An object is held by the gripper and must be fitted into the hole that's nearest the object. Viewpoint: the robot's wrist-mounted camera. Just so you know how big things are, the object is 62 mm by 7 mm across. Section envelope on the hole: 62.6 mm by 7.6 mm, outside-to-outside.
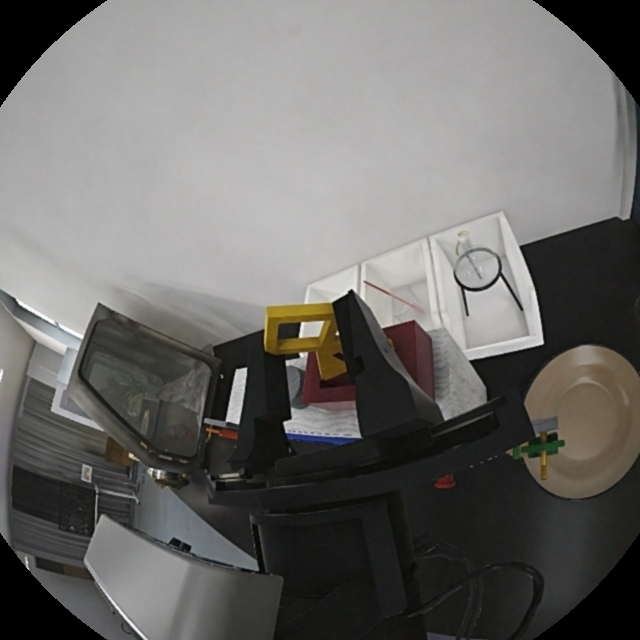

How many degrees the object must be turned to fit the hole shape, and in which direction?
17° clockwise
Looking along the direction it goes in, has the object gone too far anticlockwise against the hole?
Yes
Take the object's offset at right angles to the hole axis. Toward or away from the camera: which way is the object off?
Toward the camera
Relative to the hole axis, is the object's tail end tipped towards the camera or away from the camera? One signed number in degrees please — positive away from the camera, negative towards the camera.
-9
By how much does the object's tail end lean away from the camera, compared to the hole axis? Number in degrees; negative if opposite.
-9
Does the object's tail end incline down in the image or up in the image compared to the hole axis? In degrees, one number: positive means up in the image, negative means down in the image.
0
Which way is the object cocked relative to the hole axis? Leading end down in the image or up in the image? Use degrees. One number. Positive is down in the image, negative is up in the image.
0
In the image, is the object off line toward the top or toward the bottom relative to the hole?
Toward the top
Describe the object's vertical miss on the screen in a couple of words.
Too far up
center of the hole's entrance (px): (349, 380)
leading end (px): (358, 362)
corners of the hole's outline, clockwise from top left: (319, 380), (385, 371), (384, 381), (319, 388)
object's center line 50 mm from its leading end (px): (322, 342)
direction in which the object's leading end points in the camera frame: [0.55, 0.36, 0.75]
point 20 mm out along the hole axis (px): (333, 374)
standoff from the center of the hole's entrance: 4.6 mm
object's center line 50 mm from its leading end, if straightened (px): (314, 338)
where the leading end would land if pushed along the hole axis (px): (361, 363)
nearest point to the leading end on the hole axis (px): (346, 379)
